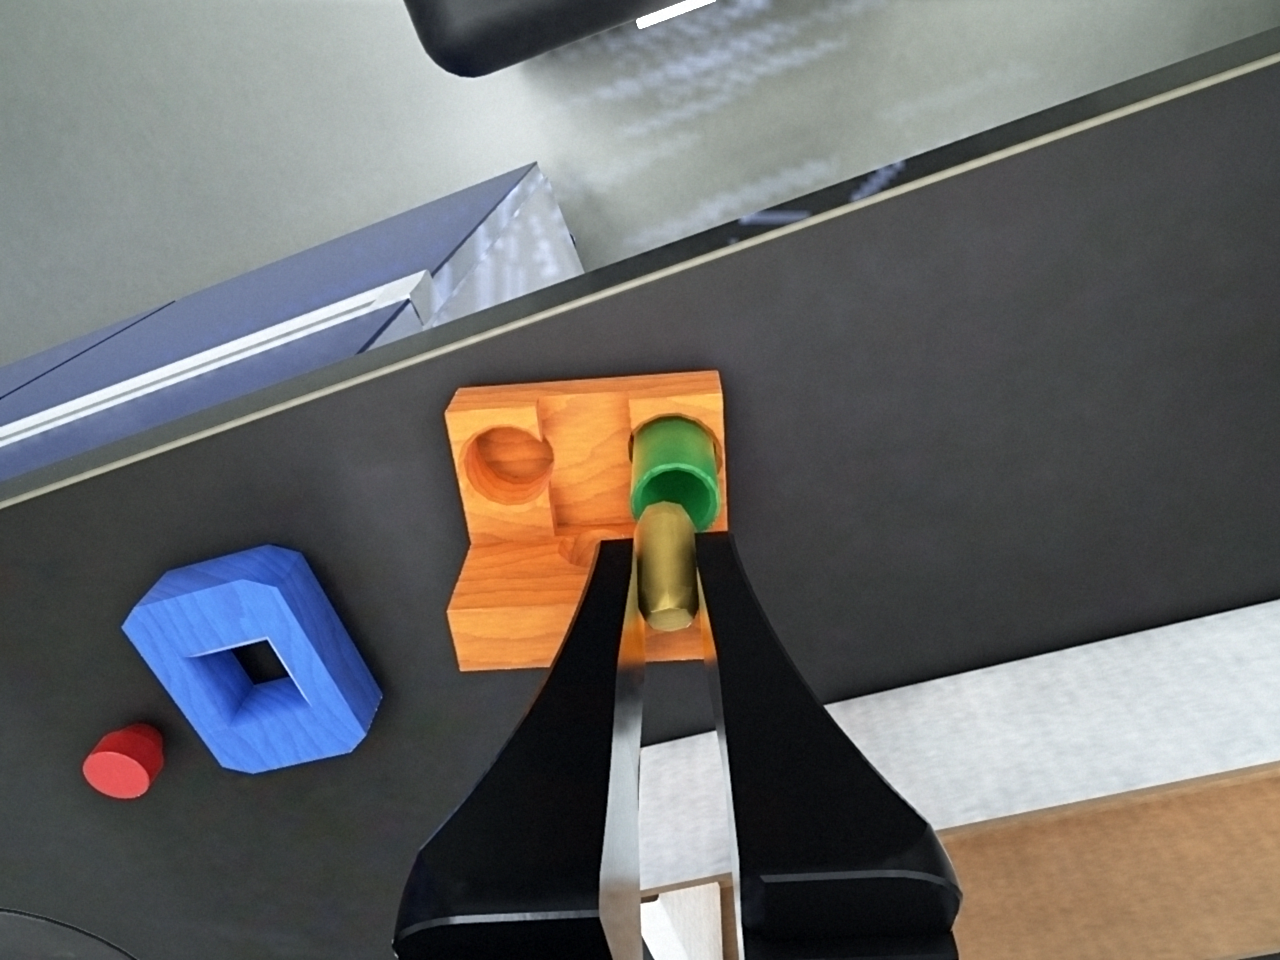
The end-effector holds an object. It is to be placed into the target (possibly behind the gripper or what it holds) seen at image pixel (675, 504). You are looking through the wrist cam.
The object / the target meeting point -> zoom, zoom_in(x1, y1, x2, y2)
zoom_in(560, 410, 810, 660)
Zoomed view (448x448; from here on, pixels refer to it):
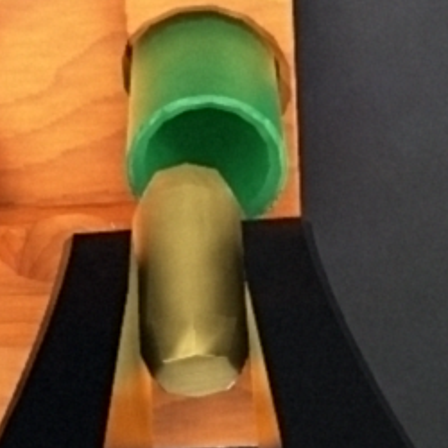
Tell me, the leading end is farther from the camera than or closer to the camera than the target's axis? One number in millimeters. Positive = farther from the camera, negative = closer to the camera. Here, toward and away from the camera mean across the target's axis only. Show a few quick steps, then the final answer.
Leading end at (186, 186), target at (206, 169)
Gap along the axis ≈ 6.5 mm
Pushed straight in, it lands at (186, 156)
Its miss has a component of 12.7 px closer to the camera
Scale that way ≈ 7.86 px/mm
Offset = 12.7 / 7.86 = 1.6 mm
So: -1.6
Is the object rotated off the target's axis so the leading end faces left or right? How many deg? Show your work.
Leading end at (186, 186)
20 mm back along its center line: (194, 350)
If it were straight, that would be at (188, 291)
The difference has a component of 5.0 px right
At about 10.3 px/mm, that's 5.0 / 10.3 = 0.5 mm
Its tail end leans asin(0.5 / 20) = 1° that way, so its leading end points left
So: Left, 1 degree
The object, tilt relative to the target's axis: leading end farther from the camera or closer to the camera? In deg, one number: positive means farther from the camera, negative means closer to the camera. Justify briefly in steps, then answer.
Leading end at (186, 186)
20 mm back along its center line: (194, 350)
If it were straight, that would be at (188, 291)
The difference has a component of 69.7 px farther from the camera
At about 8.48 px/mm, that's 69.7 / 8.48 = 8.2 mm
Its tail end leans asin(8.2 / 20) = 24° that way, so its leading end points closer to the camera
So: -24
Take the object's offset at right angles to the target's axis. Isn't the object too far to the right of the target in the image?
No
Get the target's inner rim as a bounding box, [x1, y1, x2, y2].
[138, 108, 274, 227]
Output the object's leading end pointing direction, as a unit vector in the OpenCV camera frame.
[-0.02, -0.79, 0.61]
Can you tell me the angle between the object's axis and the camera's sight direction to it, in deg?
54 degrees
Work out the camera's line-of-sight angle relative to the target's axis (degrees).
30 degrees
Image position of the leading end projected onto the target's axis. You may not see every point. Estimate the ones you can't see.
(207, 198)
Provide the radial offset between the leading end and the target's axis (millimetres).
2.7 mm
